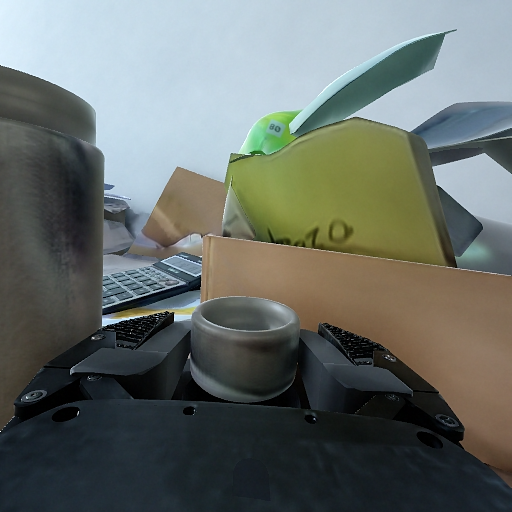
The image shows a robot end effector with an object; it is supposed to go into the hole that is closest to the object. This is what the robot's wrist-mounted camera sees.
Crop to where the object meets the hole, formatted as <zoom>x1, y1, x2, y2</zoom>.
<zoom>120, 250, 340, 470</zoom>
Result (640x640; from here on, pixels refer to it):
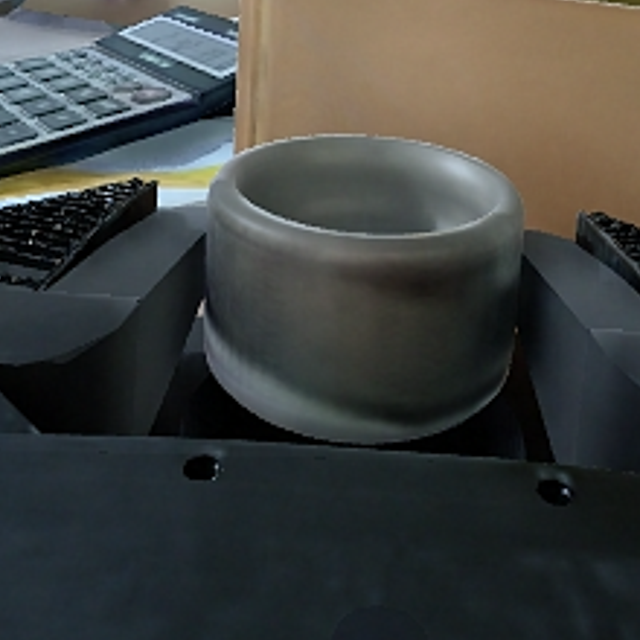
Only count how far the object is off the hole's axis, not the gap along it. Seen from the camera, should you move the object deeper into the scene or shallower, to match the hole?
Shallower
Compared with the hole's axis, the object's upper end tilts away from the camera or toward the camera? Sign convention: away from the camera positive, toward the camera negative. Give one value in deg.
-1
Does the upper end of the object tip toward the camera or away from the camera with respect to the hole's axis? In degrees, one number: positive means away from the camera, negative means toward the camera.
-1
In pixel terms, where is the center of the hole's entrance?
(354, 420)
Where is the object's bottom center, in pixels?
(358, 347)
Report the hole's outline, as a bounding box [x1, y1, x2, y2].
[180, 330, 524, 562]
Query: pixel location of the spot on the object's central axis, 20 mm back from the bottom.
(364, 255)
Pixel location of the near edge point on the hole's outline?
(343, 562)
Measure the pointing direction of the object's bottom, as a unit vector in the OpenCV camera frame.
[-0.07, 0.99, 0.13]
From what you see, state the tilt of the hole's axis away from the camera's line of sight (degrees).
55°
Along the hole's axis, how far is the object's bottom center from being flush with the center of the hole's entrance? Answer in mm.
5.8 mm
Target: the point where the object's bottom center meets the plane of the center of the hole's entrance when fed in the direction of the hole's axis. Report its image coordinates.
(356, 374)
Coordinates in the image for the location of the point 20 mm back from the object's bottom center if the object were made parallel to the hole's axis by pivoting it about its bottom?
(365, 254)
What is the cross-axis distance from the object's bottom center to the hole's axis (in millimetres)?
14.8 mm
